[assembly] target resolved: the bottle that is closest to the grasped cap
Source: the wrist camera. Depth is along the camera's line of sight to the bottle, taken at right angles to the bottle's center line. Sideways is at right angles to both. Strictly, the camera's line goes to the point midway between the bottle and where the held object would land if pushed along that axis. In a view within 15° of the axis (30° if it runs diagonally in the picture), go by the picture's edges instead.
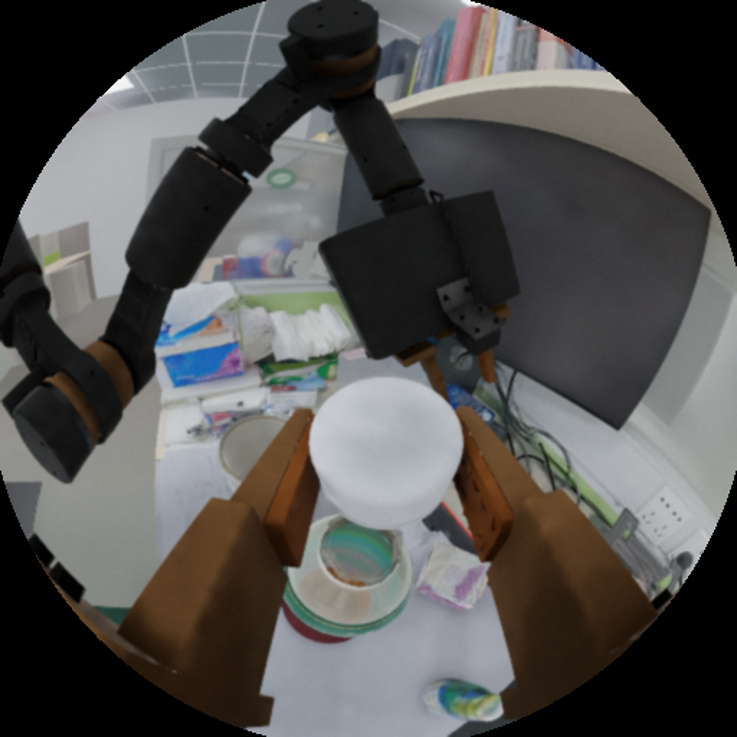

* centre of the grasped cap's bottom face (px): x=385, y=466
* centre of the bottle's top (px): x=364, y=541
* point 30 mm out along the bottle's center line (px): x=386, y=495
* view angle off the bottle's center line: 21 degrees
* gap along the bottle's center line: 30 mm
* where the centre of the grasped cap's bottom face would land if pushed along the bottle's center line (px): x=364, y=518
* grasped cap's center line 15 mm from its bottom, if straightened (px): x=401, y=421
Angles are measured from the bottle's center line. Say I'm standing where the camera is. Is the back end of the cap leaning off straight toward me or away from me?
Toward
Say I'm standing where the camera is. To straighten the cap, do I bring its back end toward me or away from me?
Away
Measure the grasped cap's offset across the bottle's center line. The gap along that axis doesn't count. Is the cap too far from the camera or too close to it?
Too far from the camera, by 8 mm.
